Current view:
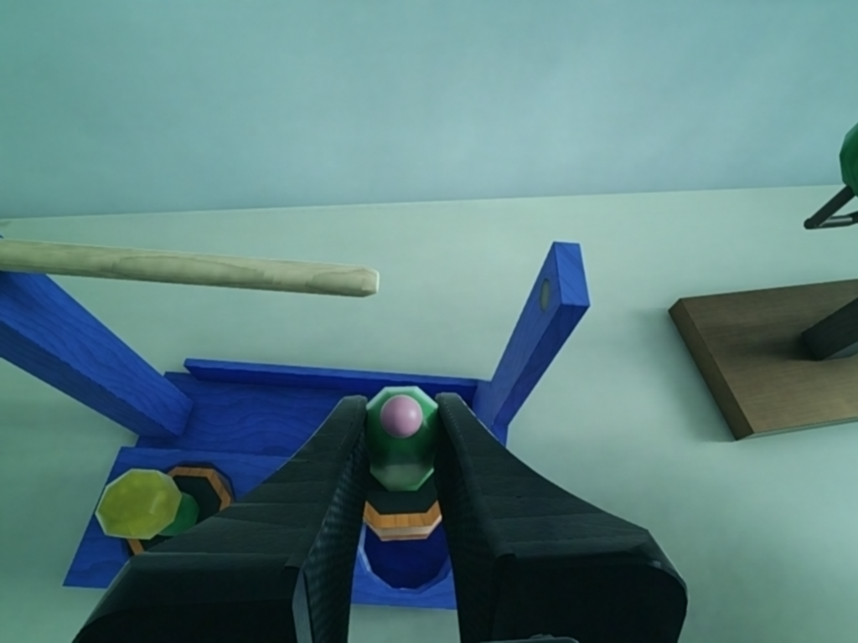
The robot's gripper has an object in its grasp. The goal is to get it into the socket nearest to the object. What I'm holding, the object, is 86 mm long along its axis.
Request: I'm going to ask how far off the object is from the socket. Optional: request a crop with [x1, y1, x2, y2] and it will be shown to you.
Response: [250, 373, 520, 643]
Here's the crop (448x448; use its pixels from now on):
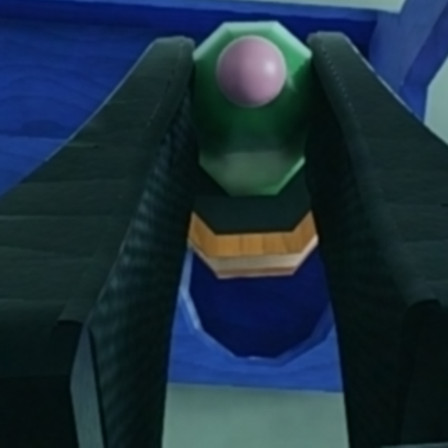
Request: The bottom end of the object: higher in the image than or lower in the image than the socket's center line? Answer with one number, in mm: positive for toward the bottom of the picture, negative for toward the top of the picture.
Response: -14
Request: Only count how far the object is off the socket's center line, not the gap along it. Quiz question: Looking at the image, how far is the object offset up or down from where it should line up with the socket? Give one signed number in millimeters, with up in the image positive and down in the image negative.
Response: +14 mm
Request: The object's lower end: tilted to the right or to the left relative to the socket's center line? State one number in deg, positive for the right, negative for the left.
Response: 1
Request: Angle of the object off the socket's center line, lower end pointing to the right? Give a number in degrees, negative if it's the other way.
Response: 1
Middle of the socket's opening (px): (263, 261)
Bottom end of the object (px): (253, 183)
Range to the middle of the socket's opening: 21.1 cm
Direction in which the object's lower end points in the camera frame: [-0.05, 0.52, 0.85]
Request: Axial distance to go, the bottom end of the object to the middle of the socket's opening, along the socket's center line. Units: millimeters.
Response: Hard to tell from nearly end-on: roughly 25 to 47 mm. A look from the side would settle it.
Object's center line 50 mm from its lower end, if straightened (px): (255, 128)
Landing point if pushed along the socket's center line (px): (253, 204)
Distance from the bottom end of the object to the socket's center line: 14 mm
